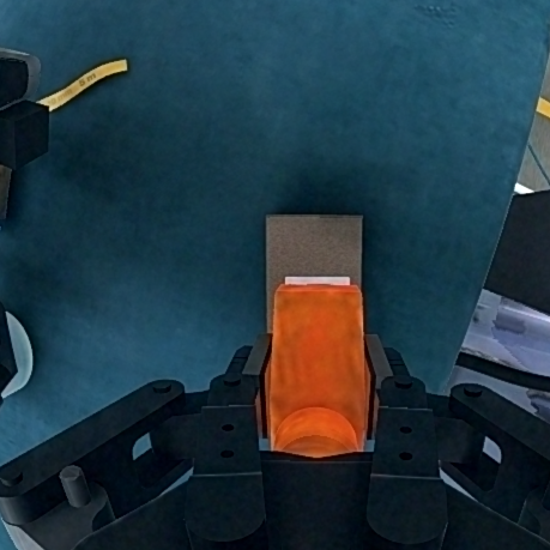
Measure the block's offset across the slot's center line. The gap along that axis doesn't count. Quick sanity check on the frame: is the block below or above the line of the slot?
Above
